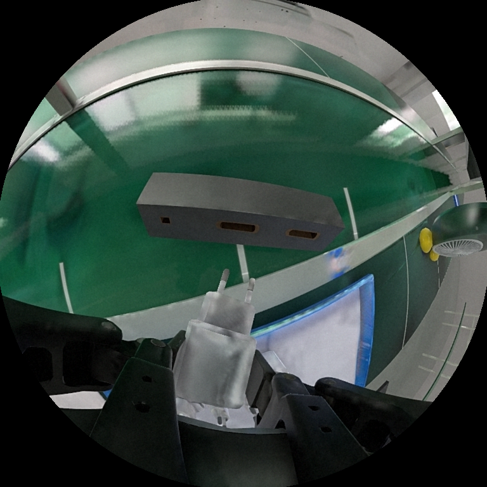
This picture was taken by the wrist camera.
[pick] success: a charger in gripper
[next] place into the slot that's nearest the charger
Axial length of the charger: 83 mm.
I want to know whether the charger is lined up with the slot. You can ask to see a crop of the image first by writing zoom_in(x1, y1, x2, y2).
zoom_in(140, 200, 340, 400)
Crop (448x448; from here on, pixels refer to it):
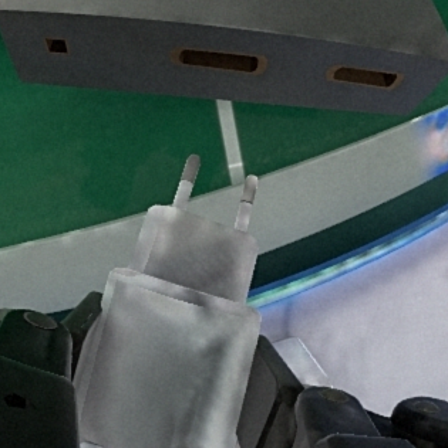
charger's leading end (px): (224, 165)
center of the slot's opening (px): (219, 60)
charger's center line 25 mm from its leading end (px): (202, 244)
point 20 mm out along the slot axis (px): (219, 112)
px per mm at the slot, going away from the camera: 1.9
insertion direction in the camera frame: [-0.02, -0.84, 0.54]
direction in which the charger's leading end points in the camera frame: [0.24, -0.79, 0.56]
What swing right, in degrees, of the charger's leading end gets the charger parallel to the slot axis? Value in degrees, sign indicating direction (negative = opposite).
-15
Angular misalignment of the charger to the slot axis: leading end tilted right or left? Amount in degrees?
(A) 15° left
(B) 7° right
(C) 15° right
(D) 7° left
C
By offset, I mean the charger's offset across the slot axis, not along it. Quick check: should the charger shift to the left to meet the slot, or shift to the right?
It should shift to the left.
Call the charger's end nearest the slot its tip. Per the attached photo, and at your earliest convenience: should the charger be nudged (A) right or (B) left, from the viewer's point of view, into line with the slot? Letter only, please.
B
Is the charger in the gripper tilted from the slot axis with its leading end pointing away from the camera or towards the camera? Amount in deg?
2° away
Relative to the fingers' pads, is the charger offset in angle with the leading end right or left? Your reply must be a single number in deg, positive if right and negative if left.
0
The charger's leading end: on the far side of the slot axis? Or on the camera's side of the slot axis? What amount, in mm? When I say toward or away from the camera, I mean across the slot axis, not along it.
6.6 mm to the far side
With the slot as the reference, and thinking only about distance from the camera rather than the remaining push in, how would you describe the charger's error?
Further from the camera than the target
